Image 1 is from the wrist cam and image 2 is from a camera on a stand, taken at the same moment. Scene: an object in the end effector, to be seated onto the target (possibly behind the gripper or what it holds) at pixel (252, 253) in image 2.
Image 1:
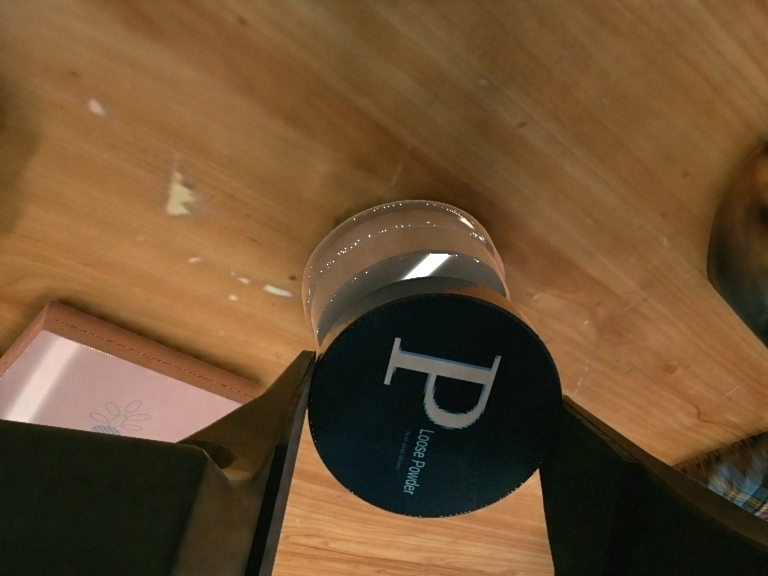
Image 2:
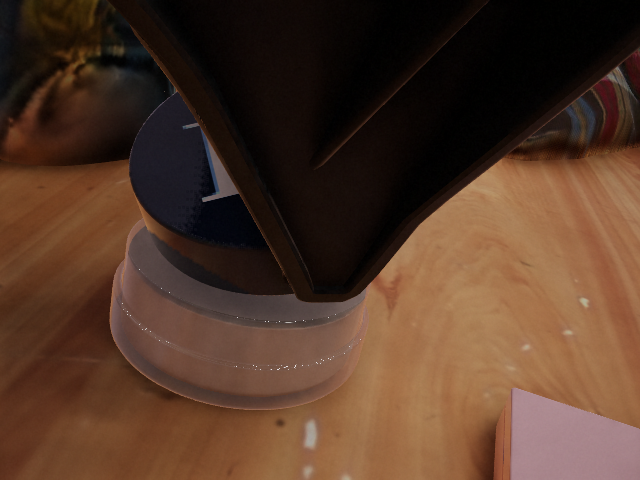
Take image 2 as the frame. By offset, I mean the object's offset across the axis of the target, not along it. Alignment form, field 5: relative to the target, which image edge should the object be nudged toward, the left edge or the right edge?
Left edge
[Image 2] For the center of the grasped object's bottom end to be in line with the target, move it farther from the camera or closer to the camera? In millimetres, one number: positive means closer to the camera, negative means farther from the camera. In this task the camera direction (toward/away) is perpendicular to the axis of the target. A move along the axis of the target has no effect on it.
3.2
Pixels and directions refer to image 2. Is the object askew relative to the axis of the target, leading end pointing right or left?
Right
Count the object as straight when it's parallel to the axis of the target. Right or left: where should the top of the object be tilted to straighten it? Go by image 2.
right
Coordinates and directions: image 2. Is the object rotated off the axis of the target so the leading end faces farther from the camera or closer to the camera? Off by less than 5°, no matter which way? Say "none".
Farther
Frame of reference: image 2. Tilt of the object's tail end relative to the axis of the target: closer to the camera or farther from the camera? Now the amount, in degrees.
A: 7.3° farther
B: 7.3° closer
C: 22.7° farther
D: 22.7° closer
D
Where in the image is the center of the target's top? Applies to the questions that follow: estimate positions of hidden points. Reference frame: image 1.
x=415, y=329
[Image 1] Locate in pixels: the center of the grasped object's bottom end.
x=430, y=387
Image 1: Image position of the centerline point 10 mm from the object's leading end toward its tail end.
x=433, y=406
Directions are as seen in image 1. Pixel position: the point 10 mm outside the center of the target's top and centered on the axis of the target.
x=423, y=356
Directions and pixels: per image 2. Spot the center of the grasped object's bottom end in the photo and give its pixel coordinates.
x=284, y=185
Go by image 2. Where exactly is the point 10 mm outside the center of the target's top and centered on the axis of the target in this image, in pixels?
x=260, y=215
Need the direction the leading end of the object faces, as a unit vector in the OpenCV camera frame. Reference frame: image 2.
[0.09, 0.68, 0.73]
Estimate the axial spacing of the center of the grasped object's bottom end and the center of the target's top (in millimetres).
16.9
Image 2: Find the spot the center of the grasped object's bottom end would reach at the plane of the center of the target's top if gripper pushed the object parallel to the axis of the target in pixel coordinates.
x=271, y=251
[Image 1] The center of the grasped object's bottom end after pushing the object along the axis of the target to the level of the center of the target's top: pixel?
x=416, y=341
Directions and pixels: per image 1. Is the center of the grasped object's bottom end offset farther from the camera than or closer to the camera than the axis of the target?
Farther
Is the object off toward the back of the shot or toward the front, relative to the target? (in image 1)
Toward the back
